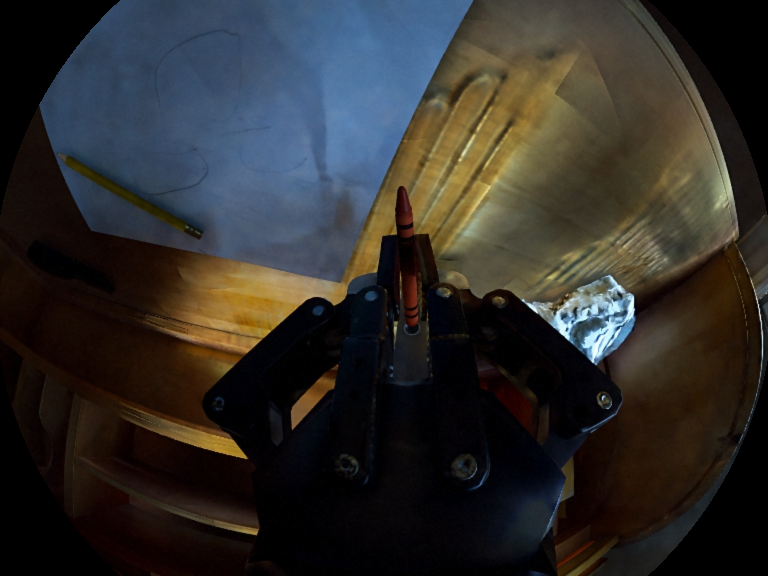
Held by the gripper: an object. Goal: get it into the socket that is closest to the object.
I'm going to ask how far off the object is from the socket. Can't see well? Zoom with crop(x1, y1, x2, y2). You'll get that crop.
crop(370, 280, 470, 380)
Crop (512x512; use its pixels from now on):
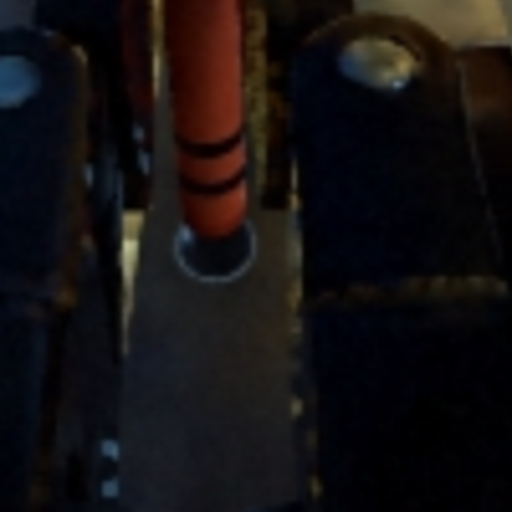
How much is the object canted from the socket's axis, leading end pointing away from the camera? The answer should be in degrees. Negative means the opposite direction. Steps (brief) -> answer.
If it were straight, the object would be seen about 25° from end-on
It's seen about 41° from end-on
Its tail end leans 41 - 25 = 16° further from the camera, so its leading end points nearer to the camera
Answer: -16
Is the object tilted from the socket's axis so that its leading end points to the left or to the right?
Left
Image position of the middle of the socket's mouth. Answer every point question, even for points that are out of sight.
(215, 244)
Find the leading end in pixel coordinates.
(213, 215)
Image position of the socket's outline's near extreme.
(219, 278)
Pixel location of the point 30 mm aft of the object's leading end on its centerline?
(201, 29)
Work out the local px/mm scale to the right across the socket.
7.9
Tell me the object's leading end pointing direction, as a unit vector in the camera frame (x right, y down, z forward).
[0.11, 0.74, 0.66]
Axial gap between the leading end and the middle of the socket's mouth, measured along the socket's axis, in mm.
9.1 mm
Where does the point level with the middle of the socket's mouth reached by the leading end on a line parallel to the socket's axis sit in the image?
(216, 246)
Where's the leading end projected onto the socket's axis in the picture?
(211, 214)
